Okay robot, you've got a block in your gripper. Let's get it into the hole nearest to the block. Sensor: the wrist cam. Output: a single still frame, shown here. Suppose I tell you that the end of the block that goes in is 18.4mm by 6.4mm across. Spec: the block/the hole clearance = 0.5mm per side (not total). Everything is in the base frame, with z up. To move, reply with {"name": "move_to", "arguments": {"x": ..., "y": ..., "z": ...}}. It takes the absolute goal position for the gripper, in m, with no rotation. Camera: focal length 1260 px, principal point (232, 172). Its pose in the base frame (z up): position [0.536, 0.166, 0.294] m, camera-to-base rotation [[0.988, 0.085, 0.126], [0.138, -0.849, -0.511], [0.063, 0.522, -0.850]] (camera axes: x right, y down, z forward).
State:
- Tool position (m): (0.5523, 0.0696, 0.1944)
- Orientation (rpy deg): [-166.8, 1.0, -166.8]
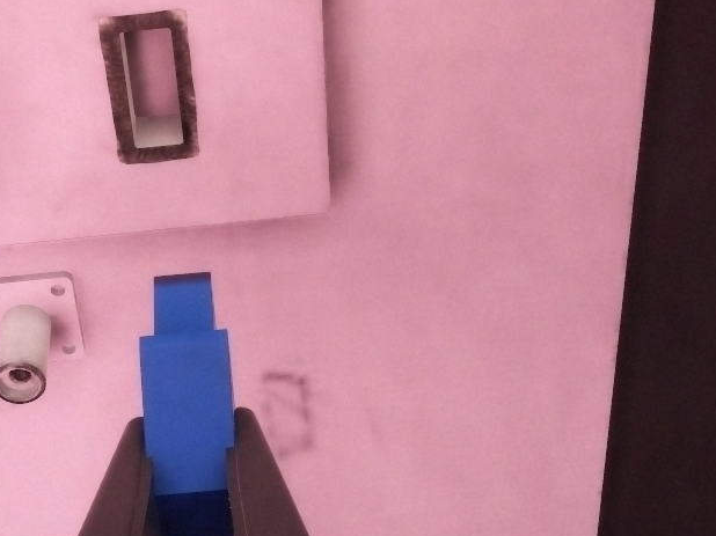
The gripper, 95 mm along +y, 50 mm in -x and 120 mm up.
{"name": "move_to", "arguments": {"x": 0.5023, "y": 0.1646, "z": 0.3144}}
